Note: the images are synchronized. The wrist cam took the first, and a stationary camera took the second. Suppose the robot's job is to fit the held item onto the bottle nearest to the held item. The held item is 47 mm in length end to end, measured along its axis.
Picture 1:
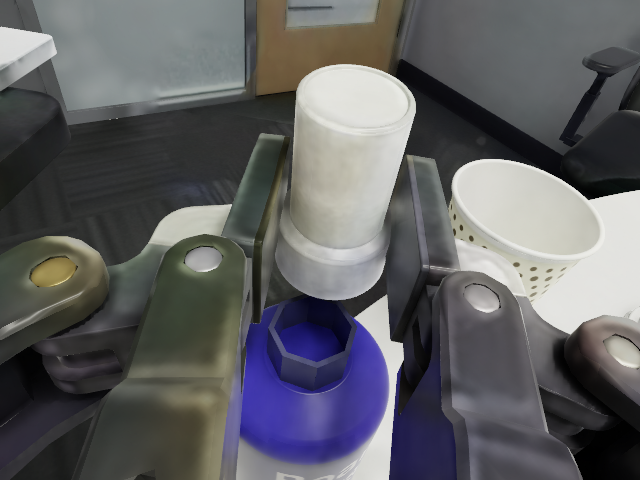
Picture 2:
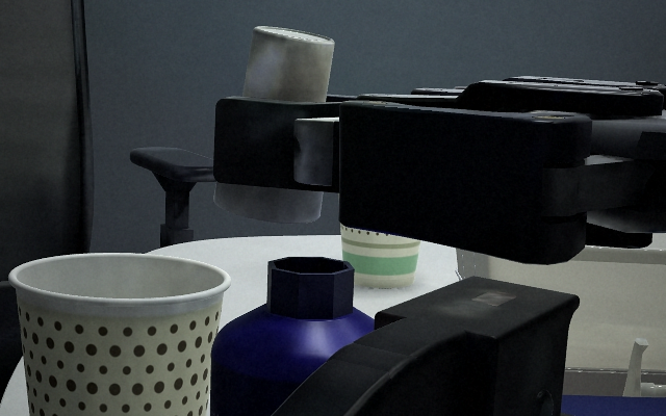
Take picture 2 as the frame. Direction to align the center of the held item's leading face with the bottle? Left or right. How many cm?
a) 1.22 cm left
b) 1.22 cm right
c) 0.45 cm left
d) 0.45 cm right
b
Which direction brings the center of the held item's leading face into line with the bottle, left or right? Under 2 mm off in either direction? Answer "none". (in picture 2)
Right
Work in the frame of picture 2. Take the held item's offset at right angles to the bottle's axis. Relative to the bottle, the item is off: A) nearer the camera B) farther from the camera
B
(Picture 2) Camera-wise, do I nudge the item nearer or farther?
nearer
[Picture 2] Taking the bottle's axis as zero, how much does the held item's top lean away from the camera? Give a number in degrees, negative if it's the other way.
-5
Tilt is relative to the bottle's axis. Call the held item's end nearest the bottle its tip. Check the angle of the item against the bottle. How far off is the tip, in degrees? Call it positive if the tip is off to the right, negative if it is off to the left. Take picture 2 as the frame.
-7°
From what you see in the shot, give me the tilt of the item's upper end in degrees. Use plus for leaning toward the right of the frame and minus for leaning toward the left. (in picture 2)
7°
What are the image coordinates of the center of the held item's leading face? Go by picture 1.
[329, 253]
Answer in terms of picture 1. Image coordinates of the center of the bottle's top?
[313, 327]
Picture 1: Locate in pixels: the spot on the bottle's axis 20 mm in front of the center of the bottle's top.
[322, 275]
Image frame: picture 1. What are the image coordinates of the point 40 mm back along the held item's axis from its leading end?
[352, 127]
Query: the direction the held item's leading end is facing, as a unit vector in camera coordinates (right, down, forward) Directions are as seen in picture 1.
[-0.09, 0.62, 0.78]
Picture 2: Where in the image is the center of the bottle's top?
[310, 265]
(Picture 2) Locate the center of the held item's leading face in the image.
[266, 208]
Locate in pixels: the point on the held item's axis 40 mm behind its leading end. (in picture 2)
[289, 60]
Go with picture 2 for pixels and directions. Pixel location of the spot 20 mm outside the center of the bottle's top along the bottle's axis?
[313, 190]
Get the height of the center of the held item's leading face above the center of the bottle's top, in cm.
1.35 cm
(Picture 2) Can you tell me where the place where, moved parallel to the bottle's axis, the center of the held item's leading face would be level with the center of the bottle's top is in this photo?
[265, 257]
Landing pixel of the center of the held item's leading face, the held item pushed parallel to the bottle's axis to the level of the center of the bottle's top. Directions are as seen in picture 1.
[323, 286]
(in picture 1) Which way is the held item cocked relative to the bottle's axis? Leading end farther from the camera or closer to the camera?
Farther
